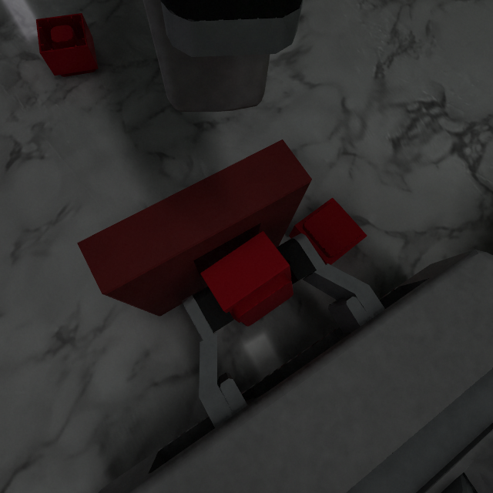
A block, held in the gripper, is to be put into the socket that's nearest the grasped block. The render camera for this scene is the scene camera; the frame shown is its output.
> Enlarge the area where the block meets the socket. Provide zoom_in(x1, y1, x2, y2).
zoom_in(130, 160, 280, 310)
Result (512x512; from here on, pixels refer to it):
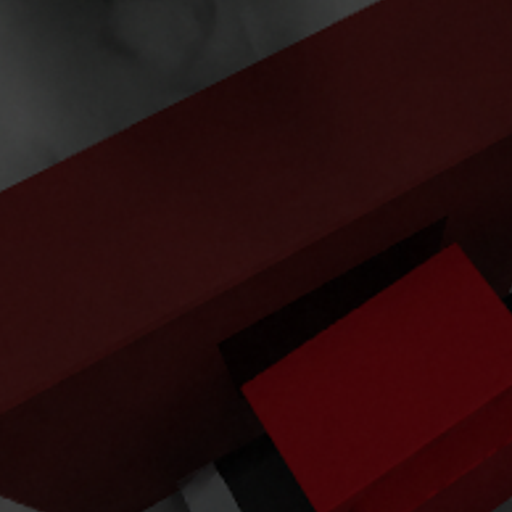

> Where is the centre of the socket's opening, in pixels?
x=335, y=314

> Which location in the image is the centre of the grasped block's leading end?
x=373, y=354

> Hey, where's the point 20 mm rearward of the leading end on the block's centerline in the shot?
x=456, y=474

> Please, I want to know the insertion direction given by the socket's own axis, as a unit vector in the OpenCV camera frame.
[-0.52, -0.82, 0.23]

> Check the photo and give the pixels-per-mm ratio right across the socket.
7.4

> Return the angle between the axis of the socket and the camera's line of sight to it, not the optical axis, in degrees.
76°

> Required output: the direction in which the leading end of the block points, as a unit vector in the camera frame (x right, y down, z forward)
[-0.54, -0.74, 0.40]

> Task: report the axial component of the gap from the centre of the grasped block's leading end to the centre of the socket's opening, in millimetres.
7.0 mm

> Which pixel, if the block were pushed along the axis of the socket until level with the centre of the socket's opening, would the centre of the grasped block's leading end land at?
x=346, y=311

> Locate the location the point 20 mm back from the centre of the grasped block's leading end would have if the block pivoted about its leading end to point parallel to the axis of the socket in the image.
x=452, y=482

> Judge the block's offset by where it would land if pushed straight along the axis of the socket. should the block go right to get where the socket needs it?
no

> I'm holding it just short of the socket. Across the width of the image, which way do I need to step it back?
To the left.

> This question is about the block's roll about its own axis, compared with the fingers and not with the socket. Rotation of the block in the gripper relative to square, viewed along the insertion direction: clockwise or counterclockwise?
Counterclockwise

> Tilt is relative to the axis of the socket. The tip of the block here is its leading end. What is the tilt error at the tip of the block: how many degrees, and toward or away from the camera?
11° away from the camera

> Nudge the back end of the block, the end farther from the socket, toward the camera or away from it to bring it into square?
Away from it

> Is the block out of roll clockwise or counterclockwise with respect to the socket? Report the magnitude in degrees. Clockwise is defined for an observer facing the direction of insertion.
Counterclockwise, 8°

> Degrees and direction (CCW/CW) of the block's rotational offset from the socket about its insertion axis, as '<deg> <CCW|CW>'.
8 CCW

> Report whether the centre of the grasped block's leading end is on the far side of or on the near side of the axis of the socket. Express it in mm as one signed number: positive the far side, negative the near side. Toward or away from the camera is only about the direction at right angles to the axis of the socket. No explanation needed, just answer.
1.3

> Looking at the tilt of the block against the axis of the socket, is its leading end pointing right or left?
Left
